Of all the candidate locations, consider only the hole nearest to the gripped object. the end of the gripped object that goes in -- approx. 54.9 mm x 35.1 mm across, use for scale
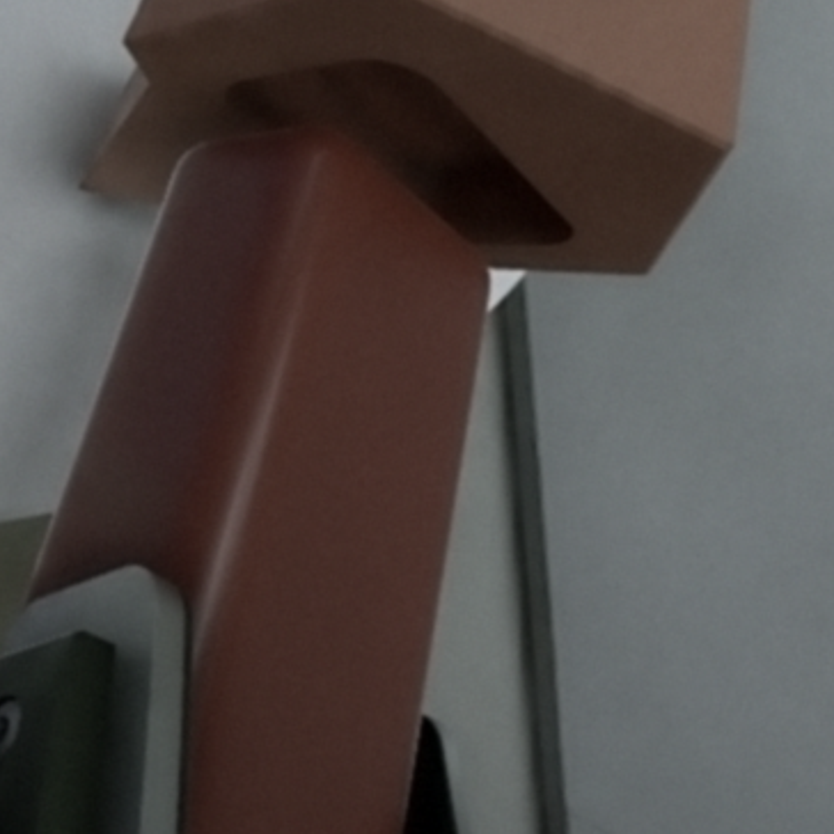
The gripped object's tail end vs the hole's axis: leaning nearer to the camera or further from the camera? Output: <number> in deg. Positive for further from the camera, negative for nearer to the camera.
-1
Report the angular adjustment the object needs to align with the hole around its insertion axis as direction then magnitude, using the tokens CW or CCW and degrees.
CCW 2
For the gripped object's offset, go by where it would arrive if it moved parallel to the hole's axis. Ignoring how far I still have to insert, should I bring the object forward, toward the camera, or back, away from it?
I should bring it forward.
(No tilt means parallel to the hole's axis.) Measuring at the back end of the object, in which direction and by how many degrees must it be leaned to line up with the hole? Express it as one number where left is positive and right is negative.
+3°
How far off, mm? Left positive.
8 mm
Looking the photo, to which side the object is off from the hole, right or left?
Left
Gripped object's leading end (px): (349, 194)
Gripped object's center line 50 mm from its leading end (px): (272, 499)
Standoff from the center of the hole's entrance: 6 mm
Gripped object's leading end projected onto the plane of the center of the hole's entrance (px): (358, 165)
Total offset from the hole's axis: 8 mm
